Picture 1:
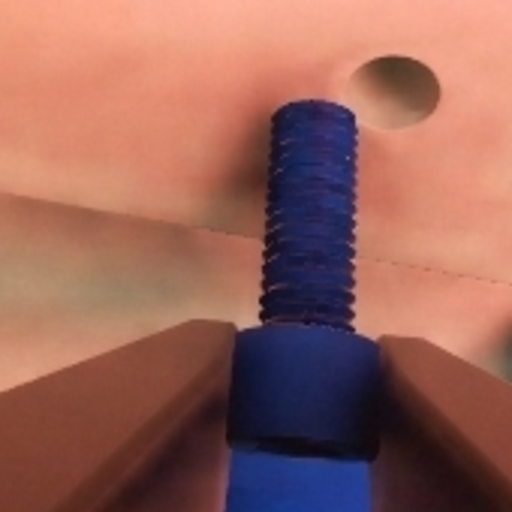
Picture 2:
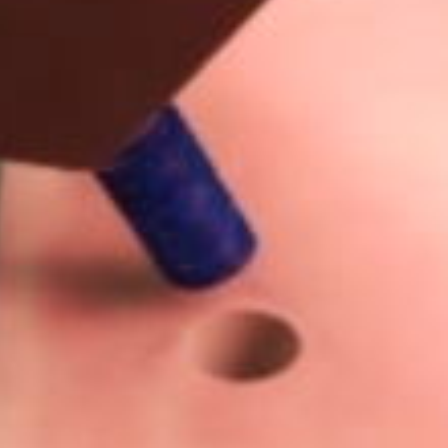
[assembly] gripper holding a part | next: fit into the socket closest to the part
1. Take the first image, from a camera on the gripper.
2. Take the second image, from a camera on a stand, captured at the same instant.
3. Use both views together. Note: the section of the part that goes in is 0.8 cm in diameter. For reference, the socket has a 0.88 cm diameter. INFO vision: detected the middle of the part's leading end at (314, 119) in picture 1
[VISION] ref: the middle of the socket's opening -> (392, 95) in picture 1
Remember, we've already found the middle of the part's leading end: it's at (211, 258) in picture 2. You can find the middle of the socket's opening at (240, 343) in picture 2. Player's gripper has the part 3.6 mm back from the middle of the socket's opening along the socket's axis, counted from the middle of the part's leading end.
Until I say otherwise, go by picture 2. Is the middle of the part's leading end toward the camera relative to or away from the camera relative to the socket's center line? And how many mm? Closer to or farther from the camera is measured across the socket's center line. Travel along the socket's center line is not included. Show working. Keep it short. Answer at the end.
Picture 2: leading end at (211, 258), socket at (240, 343)
Picture 1: leading end at (314, 119), socket at (392, 95)
Let g be the gap along the axis, d the offset away from picture 2's camera, and s the offset to the right in picture 2
s ≈ -2.4 mm
In picture 2 it looks 7.2 mm out along the axis: 0.76 g + 0.65 d + 0.01 s = 7.2
In picture 1 it looks -7.3 mm across the axis (right is positive): -0.9 d + 0.44 s = -7.3
Solving: g = 3.6 mm, d = 6.9 mm
Final answer: 6.9 mm away
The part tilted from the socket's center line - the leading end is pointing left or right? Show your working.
Leading end at (211, 258)
10 mm back along its center line: (156, 175)
If it were straight, that would be at (210, 155)
The difference has a component of 53.9 px left
At about 13.06 px/mm, that's 53.9 / 13.06 = 4.1 mm
Its tail end leans asin(4.1 / 10) = 24° that way, so its leading end points right
Final answer: right
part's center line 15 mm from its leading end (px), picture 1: (308, 281)
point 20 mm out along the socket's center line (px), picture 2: (244, 121)
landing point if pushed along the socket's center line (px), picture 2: (211, 292)
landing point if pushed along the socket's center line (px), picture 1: (314, 95)
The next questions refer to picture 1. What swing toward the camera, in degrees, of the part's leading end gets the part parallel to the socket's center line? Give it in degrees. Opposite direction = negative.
-25
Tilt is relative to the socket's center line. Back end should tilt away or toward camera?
toward
